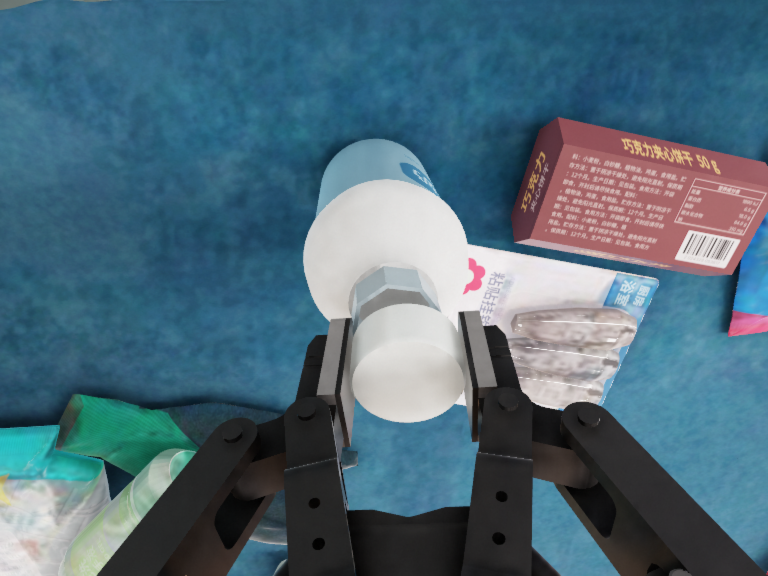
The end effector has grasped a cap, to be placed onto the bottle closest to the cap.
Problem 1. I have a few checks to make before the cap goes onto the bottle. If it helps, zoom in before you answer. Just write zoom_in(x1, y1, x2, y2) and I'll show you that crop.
zoom_in(300, 260, 470, 430)
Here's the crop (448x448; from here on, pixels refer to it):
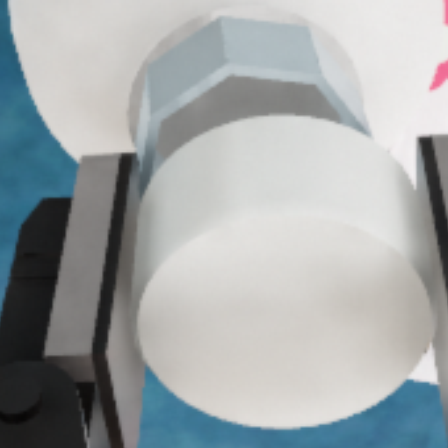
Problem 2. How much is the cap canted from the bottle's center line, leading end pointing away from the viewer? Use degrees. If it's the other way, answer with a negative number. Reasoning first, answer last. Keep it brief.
If it were straight, the cap would be seen about 34° from end-on
It's seen about 41° from end-on
Its rear end leans 41 - 34 = 7° away from the viewer, so its leading end points toward the viewer
Final answer: -7
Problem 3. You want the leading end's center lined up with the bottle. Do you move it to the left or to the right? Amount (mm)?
Left, 1.9 mm
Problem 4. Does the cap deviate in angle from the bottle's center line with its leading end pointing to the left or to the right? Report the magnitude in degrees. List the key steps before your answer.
Leading end at (279, 230)
10 mm back along its center line: (282, 284)
If it were straight, that would be at (288, 277)
The difference has a component of 7.0 px to the left
At about 8.33 px/mm, that's 7.0 / 8.33 = 0.8 mm
Its rear end leans asin(0.8 / 10) = 5° that way, so its leading end points to the right
Final answer: Right, 5°
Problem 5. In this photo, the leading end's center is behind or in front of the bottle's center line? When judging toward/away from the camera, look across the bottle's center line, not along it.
Behind
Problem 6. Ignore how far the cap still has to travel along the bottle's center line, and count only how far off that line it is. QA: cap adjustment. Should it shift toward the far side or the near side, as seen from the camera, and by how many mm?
Near side, 7.8 mm
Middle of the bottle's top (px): (254, 169)
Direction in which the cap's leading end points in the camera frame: [0.00, -0.56, 0.83]
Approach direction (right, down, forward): [-0.06, -0.46, 0.89]
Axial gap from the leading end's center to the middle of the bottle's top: 2.9 mm
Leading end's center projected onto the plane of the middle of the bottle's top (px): (277, 217)
